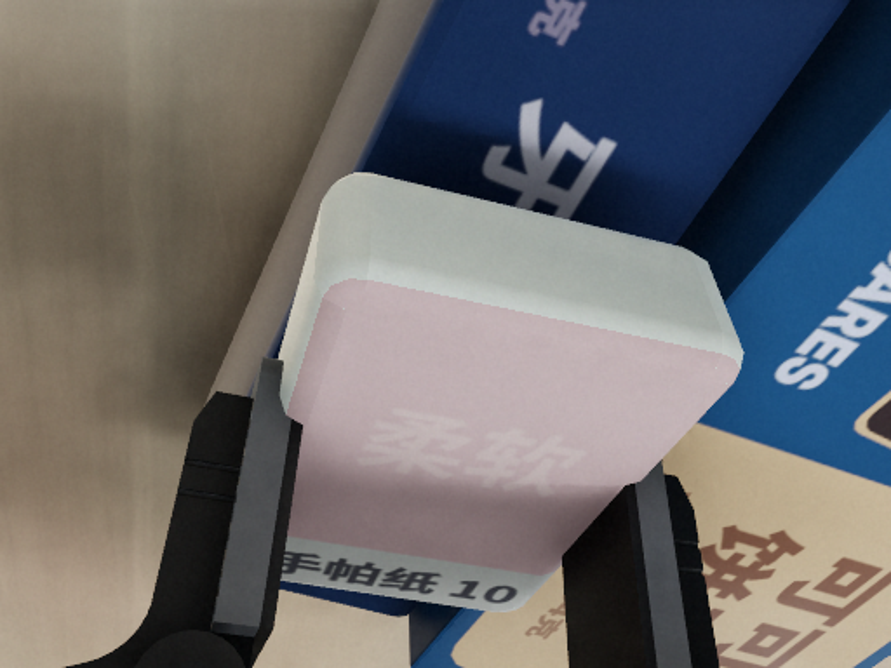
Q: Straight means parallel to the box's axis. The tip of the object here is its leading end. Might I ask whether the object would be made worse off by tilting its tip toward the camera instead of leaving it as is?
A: Yes
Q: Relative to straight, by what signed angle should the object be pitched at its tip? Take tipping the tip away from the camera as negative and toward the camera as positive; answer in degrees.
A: -8°
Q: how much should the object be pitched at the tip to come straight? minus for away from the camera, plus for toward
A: -8°
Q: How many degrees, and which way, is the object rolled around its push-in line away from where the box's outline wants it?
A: 5° counterclockwise.
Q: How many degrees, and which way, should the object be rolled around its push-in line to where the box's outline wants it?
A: 5° clockwise.
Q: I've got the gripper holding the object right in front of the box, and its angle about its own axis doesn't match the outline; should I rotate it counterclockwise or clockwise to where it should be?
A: Rotate it 5° clockwise.
